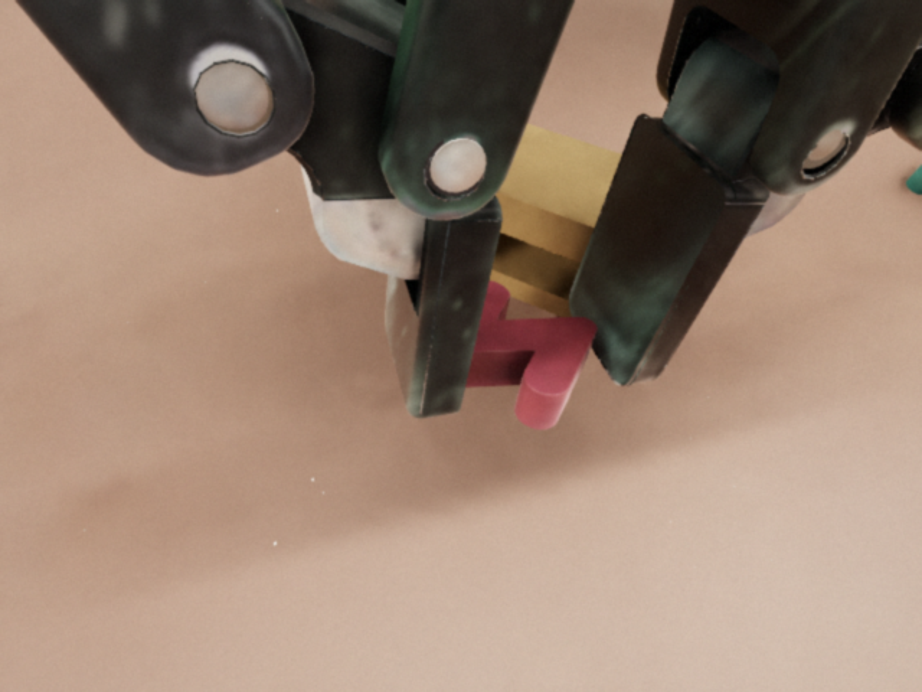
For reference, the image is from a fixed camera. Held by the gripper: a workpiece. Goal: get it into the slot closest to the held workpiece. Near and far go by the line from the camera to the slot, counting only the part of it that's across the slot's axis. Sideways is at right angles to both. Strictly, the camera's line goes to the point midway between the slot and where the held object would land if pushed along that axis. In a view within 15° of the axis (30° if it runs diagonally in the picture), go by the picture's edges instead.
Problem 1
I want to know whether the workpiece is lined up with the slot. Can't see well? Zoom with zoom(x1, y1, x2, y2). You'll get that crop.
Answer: zoom(410, 130, 720, 440)
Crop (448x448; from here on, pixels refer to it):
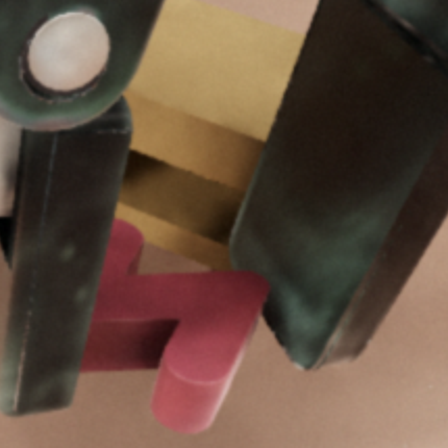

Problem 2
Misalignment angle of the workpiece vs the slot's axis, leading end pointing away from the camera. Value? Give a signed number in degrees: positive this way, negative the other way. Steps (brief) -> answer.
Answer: If it were straight, the workpiece would be seen about 42° from end-on
It's seen about 39° from end-on
Its back end leans 42 - 39 = 3° nearer to the camera, so its leading end points further from the camera
Answer: 3

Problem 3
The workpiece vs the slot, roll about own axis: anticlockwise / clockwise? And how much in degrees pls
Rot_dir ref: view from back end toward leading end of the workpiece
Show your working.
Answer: Across its leading end, its midline runs from x=99, y=237 to x=262, y=299
Matched to the slot, that would run from x=99, y=236 to x=261, y=300
So it's rolled about 1° anticlockwise
Answer: 1° anticlockwise

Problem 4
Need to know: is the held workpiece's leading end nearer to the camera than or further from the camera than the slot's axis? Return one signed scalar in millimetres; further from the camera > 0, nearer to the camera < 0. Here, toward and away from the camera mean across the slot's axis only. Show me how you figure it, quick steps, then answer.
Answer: Leading end at x=178, y=267, slot at x=179, y=198
Gap along the axis ≈ 11.0 mm
Pushed straight in, it lands at x=207, y=223
Its miss has a component of 4.8 px further from the camera
Scale that way ≈ 5.85 px/mm
Offset = 4.8 / 5.85 = 0.8 mm
Answer: 0.8

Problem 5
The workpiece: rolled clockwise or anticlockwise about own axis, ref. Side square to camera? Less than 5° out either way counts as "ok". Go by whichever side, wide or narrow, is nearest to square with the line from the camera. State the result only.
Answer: Anticlockwise

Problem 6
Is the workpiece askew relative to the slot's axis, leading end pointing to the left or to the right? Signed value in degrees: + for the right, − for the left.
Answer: -1

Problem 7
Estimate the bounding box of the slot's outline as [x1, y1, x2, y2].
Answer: [94, 138, 275, 257]

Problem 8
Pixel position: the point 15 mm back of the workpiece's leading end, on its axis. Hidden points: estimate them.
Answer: x=135, y=336

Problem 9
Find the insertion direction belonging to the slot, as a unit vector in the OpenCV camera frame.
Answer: [0.45, -0.59, 0.66]

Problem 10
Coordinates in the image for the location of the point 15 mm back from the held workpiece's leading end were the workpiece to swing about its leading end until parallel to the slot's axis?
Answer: x=131, y=339

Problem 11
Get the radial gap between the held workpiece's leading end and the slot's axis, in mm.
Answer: 5.2
